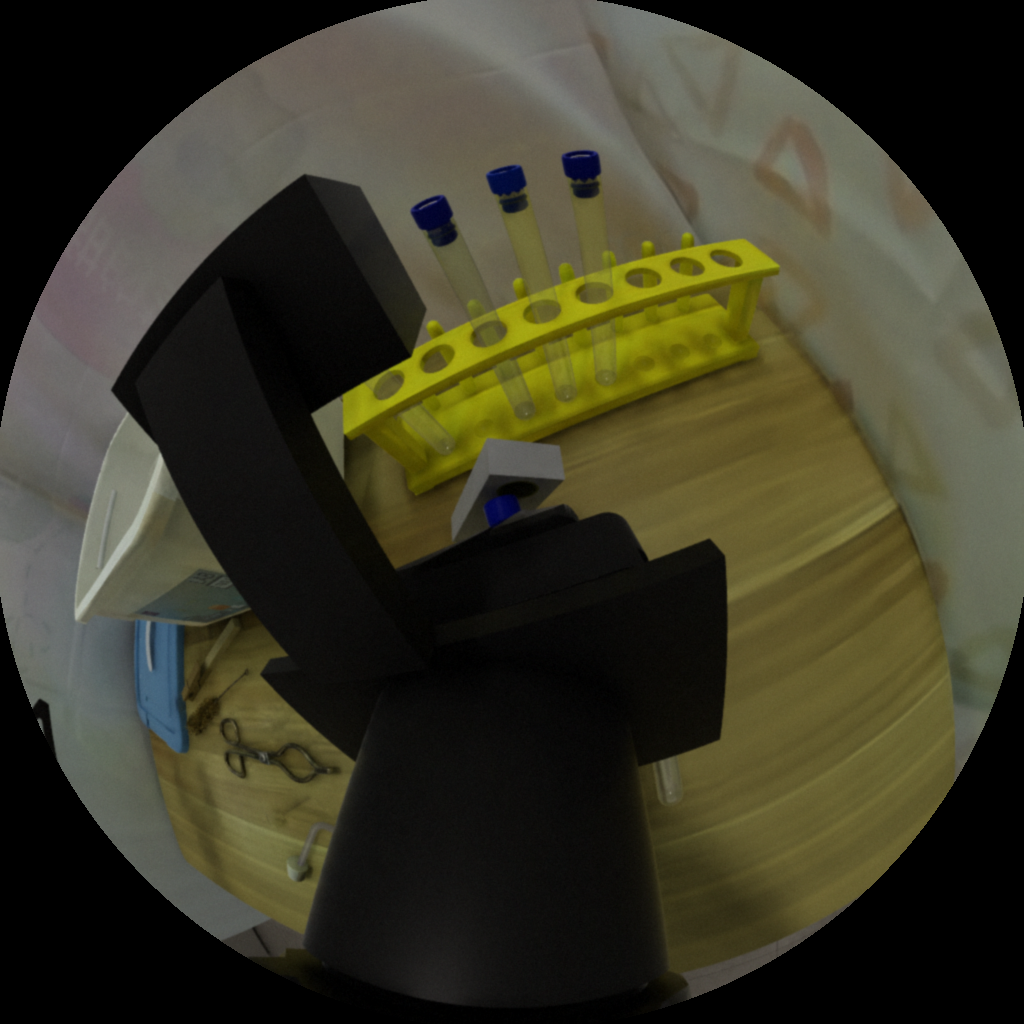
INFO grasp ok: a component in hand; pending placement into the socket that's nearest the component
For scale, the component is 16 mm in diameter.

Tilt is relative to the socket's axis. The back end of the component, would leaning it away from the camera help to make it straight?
No
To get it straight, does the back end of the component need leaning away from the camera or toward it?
Toward the camera
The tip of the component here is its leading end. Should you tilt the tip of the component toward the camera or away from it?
away
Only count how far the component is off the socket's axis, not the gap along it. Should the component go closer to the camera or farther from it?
Closer
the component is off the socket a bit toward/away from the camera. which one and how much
away, 4 mm
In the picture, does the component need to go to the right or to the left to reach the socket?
It needs to go to the right.
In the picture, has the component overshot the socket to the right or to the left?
It has overshot to the left.
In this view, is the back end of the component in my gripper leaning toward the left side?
No
